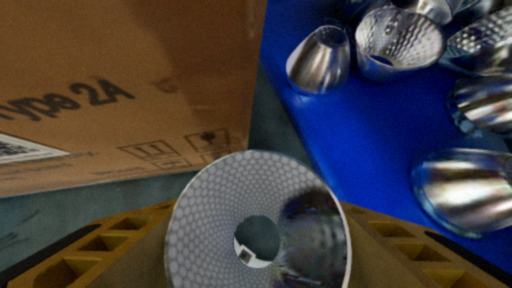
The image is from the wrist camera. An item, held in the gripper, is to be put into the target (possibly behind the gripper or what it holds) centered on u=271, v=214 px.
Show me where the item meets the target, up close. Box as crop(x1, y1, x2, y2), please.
crop(150, 48, 390, 288)
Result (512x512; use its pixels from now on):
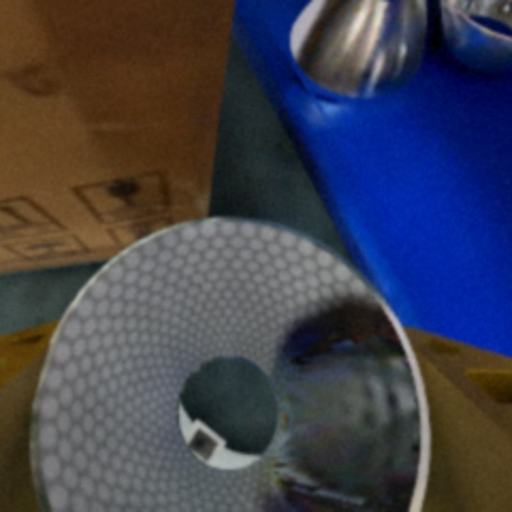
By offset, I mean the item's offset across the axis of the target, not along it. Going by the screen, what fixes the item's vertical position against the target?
Bring it higher
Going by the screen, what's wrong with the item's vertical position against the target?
It's low
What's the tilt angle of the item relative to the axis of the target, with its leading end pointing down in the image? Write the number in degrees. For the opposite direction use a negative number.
13.4
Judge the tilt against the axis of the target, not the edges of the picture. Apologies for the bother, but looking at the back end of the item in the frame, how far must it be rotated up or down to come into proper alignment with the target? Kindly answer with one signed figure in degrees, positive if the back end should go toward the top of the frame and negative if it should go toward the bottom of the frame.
-13.4°
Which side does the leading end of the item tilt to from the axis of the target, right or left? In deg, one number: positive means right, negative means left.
2.9
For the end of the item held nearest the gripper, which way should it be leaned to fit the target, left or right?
right
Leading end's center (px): [228, 409]
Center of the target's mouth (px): [258, 355]
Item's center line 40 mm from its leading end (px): [229, 381]
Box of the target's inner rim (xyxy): [166, 265, 347, 461]
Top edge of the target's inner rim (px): [255, 265]
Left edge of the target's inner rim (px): [166, 355]
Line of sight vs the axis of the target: 7.5°
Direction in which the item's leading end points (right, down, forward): [0.00, 0.58, 0.82]
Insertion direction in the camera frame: [-0.05, 0.37, 0.93]
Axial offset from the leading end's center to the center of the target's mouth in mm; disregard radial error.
Unclear from nearly end-on: about 28 to 45 mm. A look from the side would help.
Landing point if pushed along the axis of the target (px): [222, 397]
